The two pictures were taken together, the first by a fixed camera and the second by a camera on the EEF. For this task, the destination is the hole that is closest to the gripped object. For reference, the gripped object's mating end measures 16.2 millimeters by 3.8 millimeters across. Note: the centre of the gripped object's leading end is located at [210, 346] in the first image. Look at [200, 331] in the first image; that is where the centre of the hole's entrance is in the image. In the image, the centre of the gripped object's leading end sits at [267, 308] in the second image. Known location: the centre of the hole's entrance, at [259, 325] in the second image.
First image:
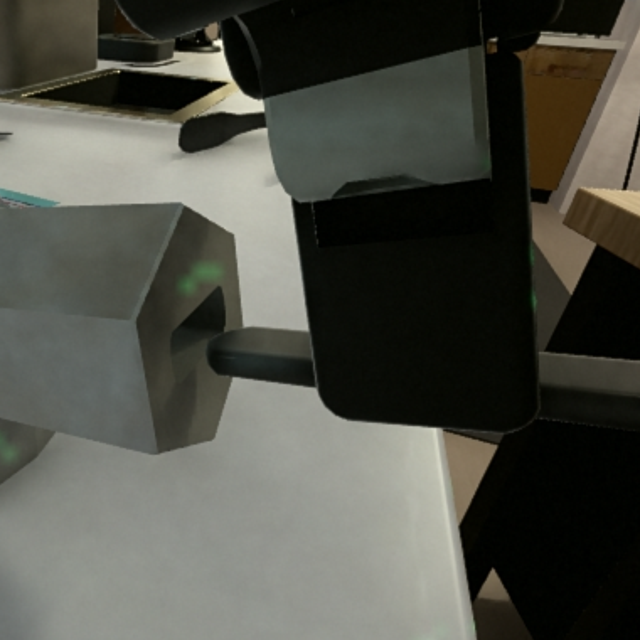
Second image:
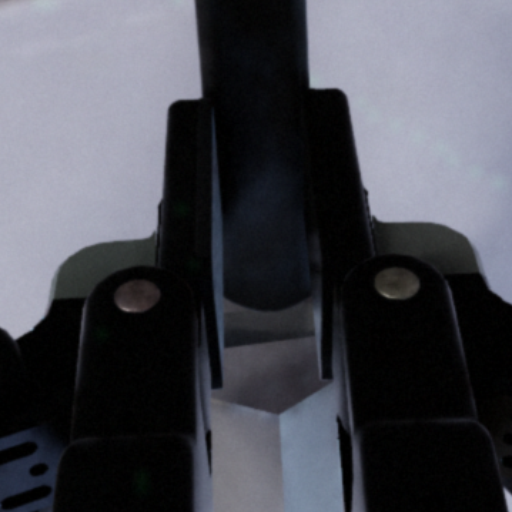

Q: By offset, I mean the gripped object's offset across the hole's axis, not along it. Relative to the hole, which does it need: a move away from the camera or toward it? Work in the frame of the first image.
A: away
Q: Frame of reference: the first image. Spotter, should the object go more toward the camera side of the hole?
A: No
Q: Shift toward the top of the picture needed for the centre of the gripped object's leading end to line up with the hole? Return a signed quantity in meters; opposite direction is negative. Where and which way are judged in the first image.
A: 0.0021
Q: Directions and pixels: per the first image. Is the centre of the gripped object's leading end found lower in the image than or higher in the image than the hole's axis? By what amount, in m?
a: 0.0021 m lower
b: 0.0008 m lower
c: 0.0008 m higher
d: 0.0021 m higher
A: a
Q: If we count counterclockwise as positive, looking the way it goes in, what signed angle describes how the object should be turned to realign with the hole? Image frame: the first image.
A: 11.2°
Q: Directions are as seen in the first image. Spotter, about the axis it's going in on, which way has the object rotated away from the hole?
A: Clockwise
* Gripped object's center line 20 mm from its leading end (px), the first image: [345, 361]
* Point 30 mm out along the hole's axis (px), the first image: [410, 353]
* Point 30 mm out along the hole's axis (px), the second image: [249, 171]
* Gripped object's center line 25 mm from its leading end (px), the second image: [261, 181]
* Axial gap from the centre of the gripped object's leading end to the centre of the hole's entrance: 0.0022 m
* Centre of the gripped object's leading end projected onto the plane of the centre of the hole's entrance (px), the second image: [268, 318]
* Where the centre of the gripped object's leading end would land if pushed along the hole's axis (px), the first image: [197, 344]
